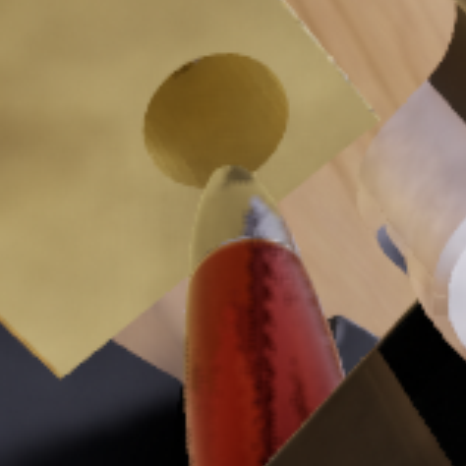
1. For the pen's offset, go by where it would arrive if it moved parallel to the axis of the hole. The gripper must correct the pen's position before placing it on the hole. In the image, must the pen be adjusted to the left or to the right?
To the right
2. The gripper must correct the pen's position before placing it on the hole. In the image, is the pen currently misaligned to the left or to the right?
To the left
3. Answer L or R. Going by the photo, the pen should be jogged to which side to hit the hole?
R
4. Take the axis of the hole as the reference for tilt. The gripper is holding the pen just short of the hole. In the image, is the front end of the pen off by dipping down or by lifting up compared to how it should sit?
up
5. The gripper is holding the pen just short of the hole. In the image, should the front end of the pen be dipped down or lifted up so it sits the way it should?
down
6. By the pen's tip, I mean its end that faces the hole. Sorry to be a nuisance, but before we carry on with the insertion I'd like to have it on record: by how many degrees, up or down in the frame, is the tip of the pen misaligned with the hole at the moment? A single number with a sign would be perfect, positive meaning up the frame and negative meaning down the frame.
+8°
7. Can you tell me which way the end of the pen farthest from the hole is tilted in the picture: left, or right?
Left
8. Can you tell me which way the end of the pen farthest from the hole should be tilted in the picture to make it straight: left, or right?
Right
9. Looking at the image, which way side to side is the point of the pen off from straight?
Right
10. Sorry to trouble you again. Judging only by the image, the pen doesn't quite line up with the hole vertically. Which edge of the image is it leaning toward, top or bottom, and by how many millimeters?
Bottom, 1.5 mm
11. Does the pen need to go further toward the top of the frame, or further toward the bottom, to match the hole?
Further toward the top
